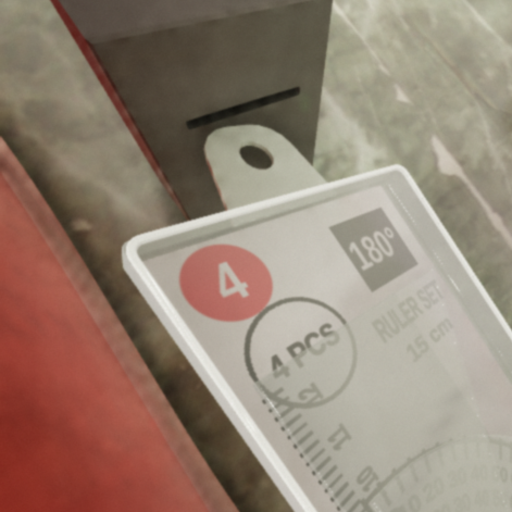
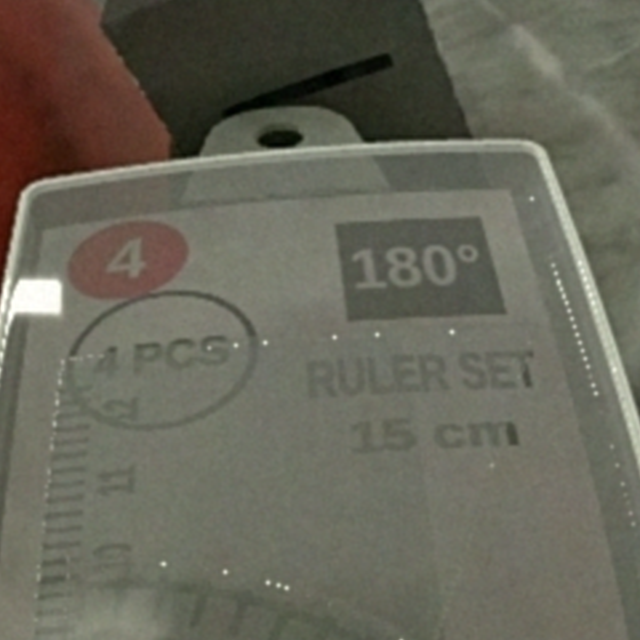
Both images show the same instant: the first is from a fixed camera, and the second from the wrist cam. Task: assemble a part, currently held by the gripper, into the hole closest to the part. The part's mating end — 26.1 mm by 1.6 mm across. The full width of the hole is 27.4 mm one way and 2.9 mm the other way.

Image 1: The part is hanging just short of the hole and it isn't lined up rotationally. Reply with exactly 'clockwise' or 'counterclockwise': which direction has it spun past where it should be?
clockwise

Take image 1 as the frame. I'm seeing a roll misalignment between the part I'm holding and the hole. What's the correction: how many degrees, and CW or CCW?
18° CCW

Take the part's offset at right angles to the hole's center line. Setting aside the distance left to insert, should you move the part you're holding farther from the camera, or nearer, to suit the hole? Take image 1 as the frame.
Farther

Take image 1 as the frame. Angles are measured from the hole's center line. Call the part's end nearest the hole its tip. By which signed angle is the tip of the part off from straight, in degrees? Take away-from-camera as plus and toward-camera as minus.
-2°

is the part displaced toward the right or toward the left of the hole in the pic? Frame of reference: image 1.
toward the left
